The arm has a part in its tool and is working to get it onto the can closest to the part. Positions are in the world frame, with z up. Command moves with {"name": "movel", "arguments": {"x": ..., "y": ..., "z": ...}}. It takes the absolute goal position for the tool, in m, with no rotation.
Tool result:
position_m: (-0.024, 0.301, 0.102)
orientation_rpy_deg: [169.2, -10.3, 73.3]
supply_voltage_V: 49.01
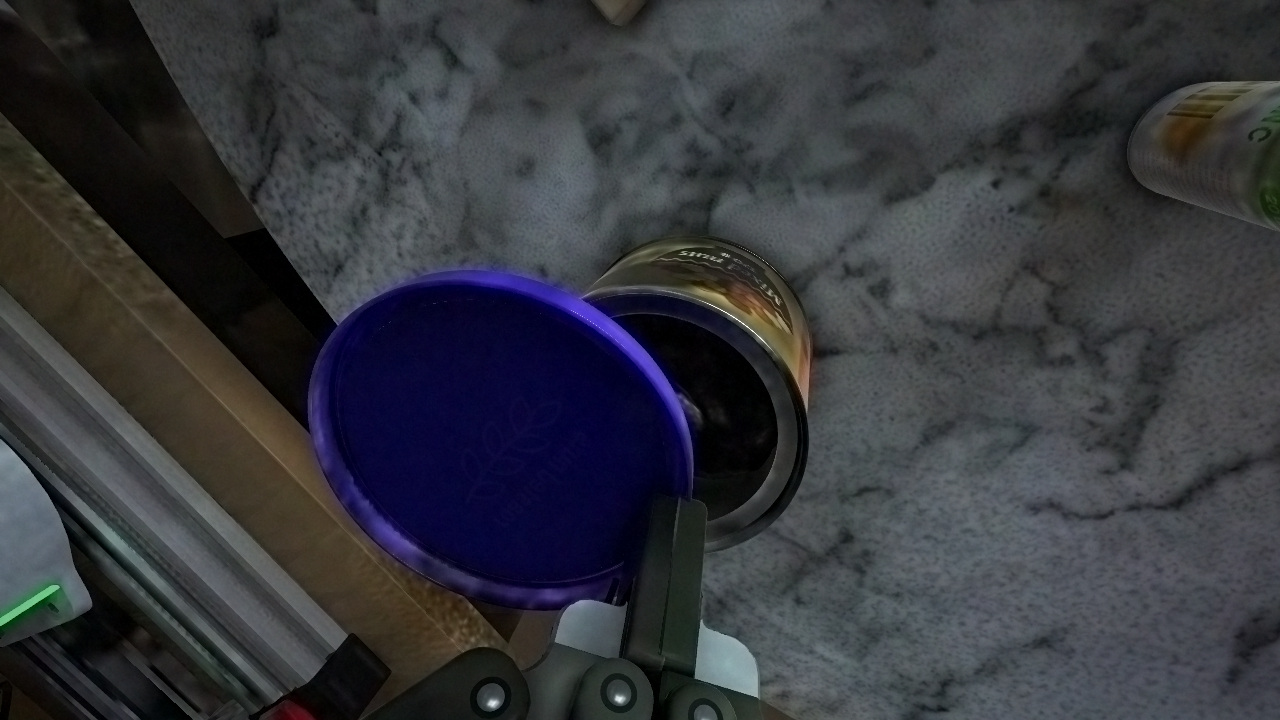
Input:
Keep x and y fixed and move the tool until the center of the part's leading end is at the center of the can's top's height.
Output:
{"name": "movel", "arguments": {"x": -0.024, "y": 0.301, "z": 0.064}}
